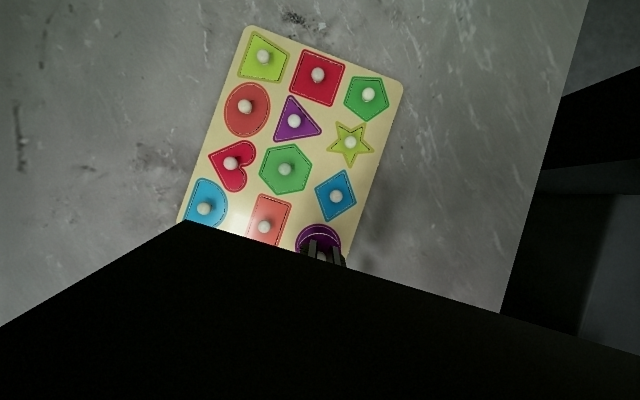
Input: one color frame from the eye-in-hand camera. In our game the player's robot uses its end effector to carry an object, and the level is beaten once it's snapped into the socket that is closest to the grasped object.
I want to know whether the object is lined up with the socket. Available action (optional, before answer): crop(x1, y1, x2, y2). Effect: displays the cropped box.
crop(270, 200, 370, 300)
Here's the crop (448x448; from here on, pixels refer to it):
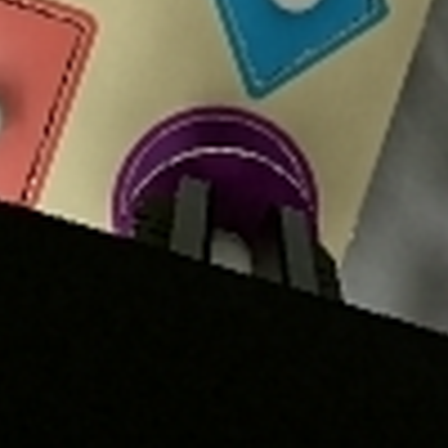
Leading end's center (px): (218,246)
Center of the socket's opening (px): (215,209)
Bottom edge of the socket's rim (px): (215,301)
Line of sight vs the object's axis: 19.0°
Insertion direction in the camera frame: [-0.06, 0.00, 1.00]

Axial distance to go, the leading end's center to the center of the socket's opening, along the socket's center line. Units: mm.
Can't tell exactly from nearly end-on: roughly 7 to 31 mm. A look from the side would settle it.
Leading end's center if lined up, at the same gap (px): (222,236)
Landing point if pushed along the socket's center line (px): (212,218)
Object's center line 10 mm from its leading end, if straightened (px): (221,259)

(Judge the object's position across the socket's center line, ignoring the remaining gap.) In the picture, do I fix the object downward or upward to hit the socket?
Fix it upward in the picture.

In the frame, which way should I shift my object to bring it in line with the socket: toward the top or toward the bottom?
top
